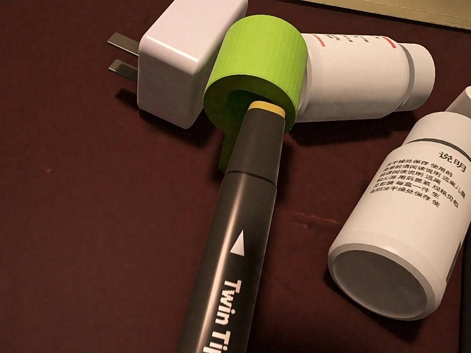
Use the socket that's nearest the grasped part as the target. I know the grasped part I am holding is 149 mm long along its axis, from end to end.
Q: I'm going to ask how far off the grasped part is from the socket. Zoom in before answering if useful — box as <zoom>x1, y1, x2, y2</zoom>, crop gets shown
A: <zoom>160, 40, 400, 280</zoom>
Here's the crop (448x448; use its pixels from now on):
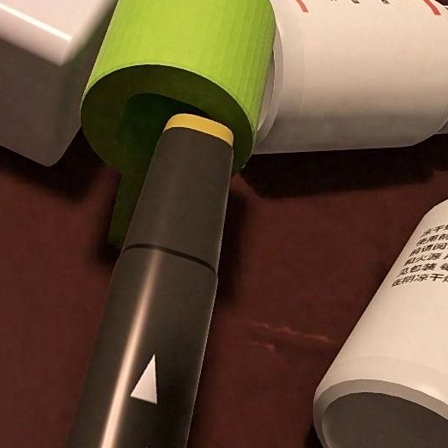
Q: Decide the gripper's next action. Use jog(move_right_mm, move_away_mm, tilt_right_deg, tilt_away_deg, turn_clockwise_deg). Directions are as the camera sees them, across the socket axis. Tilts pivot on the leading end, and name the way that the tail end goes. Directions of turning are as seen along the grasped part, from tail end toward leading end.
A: jog(-5.2, 3.2, -1, -6, 0)
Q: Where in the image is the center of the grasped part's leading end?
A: (197, 136)
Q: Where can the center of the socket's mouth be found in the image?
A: (165, 132)
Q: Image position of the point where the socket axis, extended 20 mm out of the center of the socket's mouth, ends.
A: (138, 228)
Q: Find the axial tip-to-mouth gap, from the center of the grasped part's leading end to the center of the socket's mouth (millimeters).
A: 1.9 mm
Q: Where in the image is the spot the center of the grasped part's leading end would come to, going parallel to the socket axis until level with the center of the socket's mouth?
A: (199, 127)
